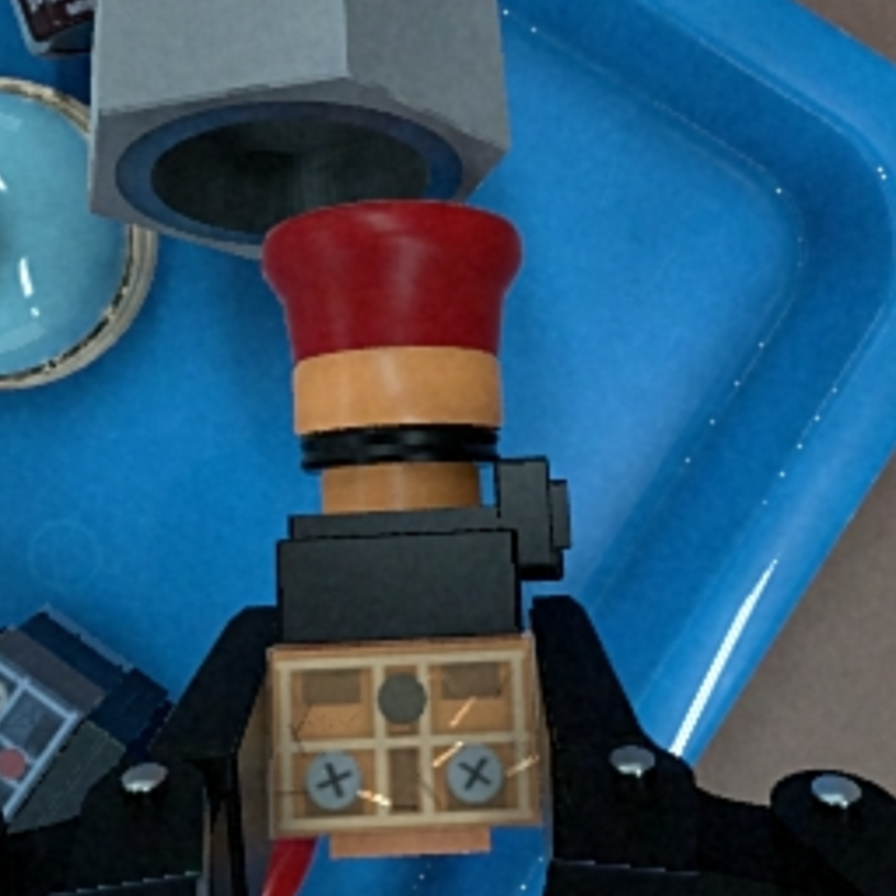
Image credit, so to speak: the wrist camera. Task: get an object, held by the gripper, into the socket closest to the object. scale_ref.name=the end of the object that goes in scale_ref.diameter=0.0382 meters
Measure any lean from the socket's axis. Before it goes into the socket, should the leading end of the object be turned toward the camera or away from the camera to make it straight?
away
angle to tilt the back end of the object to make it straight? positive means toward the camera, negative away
+6°
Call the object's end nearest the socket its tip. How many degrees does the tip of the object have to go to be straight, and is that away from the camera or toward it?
6°, away from the camera
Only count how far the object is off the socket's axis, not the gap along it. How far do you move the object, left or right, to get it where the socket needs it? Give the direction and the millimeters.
15 mm left
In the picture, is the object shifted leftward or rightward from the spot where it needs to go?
It's shifted rightward.
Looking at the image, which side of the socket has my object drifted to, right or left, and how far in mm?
Right, 15 mm
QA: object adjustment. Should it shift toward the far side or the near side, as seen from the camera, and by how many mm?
Far side, 7 mm
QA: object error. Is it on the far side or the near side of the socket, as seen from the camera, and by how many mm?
Near side, 7 mm
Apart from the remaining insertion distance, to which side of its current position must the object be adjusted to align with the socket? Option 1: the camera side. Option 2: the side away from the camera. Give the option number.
2
